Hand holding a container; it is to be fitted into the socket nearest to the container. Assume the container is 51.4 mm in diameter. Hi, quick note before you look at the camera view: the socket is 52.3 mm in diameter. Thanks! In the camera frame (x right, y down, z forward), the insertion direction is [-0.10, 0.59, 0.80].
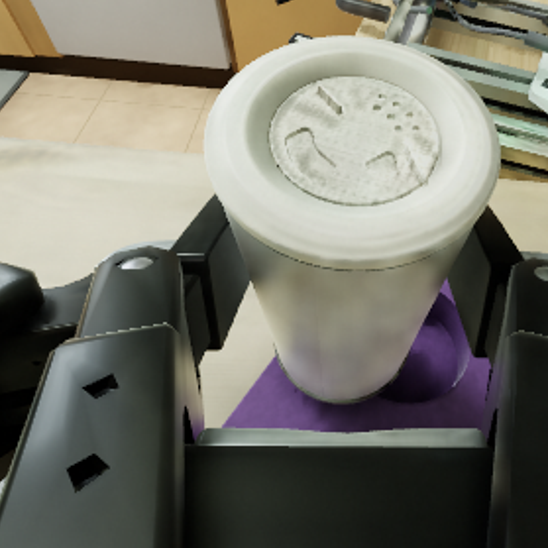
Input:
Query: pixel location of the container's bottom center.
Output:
[343, 333]
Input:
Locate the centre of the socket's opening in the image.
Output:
[404, 335]
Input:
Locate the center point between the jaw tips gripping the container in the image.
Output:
[350, 217]
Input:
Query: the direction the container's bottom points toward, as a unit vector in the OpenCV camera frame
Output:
[-0.09, 0.50, 0.86]
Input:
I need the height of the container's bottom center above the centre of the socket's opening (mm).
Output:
5
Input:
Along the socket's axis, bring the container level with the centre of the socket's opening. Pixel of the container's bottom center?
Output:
[342, 338]
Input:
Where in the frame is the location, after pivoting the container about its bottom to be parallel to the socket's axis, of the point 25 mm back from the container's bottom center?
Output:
[345, 301]
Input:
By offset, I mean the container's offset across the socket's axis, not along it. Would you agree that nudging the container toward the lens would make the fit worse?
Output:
Yes
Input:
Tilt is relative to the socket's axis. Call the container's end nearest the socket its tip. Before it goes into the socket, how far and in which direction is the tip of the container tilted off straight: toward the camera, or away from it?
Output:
7° away from the camera
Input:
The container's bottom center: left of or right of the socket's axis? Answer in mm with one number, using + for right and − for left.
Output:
-23
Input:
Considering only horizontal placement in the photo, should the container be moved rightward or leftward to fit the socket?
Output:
It should be moved rightward.
